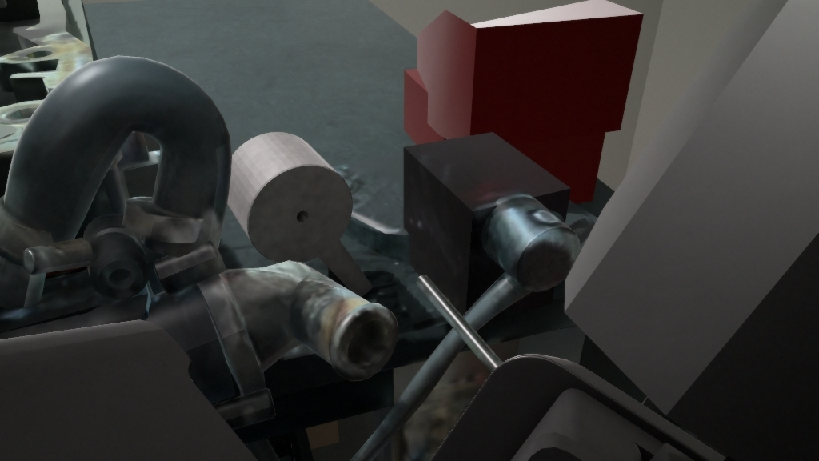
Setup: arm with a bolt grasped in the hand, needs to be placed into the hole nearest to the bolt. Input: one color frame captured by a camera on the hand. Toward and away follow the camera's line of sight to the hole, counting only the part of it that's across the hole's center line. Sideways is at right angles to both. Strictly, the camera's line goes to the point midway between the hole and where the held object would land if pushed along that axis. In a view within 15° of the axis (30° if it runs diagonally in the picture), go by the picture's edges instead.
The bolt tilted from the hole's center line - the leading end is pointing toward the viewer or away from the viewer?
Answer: toward

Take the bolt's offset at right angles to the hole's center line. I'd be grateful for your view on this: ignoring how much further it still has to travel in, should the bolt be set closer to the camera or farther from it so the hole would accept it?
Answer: farther

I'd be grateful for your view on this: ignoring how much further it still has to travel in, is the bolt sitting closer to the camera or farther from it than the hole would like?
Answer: closer
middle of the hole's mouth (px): (302, 216)
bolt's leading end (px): (420, 279)
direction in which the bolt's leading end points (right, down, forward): [-0.50, -0.54, 0.67]

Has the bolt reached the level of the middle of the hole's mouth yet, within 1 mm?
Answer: no
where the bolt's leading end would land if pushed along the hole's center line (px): (322, 177)
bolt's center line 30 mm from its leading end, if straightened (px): (475, 335)
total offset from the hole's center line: 19 mm
